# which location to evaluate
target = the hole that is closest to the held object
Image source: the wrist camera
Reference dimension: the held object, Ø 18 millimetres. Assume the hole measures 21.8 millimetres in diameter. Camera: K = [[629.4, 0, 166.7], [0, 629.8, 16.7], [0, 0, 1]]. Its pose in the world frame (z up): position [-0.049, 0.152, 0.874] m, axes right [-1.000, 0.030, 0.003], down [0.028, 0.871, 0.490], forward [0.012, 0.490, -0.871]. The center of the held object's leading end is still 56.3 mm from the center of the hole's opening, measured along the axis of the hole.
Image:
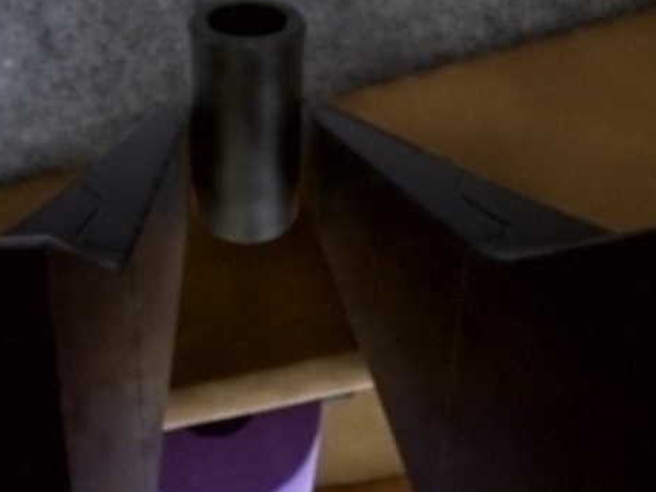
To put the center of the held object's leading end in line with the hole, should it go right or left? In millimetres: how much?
Left, 5.6 mm

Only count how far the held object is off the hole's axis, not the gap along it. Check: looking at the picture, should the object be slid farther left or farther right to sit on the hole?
Farther left

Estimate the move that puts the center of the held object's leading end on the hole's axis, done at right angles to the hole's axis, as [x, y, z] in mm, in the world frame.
[5.4, 0.0, -2.6]

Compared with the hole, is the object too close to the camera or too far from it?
Too close

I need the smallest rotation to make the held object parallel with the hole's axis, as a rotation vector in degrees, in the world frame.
[-5, 0, 0]

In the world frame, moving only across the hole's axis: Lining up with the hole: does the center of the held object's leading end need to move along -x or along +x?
+x

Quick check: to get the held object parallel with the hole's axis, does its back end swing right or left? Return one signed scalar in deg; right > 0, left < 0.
1

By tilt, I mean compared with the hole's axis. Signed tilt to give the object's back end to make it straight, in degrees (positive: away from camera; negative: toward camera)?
-5°

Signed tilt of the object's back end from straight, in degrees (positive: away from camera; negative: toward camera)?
+5°

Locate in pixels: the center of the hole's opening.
(210, 383)

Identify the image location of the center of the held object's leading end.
(243, 207)

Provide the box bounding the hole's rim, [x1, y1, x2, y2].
[161, 337, 260, 436]

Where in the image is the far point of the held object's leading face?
(243, 174)

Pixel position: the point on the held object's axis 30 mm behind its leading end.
(246, 53)

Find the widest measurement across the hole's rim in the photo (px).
101 px

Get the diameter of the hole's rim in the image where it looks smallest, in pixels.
97 px

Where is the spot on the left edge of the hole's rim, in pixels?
(161, 379)

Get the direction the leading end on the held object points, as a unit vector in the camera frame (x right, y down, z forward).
[0.04, 0.91, 0.41]

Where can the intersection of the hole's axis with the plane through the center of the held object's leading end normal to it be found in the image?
(211, 197)

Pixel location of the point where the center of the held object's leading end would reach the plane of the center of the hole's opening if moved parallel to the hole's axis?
(236, 395)
